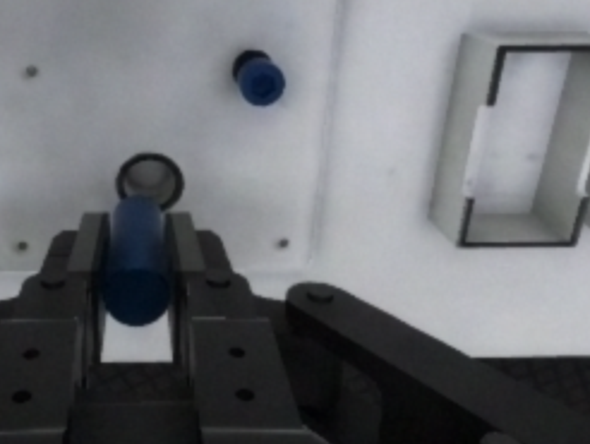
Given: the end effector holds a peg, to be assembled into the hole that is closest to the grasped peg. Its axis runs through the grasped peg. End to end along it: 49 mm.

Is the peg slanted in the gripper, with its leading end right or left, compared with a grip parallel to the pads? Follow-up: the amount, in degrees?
0.0°
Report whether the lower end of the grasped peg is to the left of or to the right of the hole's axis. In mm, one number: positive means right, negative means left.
-3.9
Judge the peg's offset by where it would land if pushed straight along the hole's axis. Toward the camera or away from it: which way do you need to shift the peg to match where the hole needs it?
Toward
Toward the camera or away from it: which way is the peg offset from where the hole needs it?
Away
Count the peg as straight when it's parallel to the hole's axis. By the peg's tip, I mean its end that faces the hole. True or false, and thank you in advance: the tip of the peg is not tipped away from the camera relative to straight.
False
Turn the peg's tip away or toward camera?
toward
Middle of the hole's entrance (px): x=149, y=184
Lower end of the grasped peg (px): x=137, y=218
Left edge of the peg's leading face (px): x=112, y=218
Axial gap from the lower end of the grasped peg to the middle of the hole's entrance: 13.8 mm
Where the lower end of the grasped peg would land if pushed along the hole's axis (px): x=137, y=198
